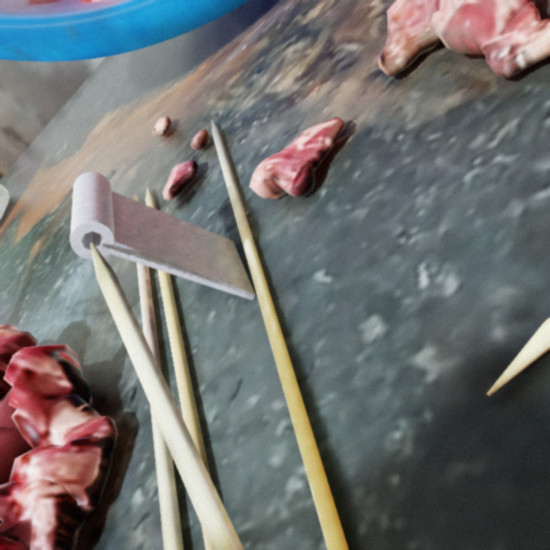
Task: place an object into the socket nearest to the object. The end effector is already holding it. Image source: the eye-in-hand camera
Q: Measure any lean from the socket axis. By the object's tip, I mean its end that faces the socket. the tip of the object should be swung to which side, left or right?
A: right
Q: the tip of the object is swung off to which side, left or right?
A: left
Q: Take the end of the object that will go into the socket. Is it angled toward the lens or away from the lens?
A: Toward the lens
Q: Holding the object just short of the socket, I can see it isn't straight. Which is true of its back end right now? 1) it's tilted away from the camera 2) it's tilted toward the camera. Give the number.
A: 1
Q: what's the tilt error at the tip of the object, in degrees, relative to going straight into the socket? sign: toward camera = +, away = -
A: +7°
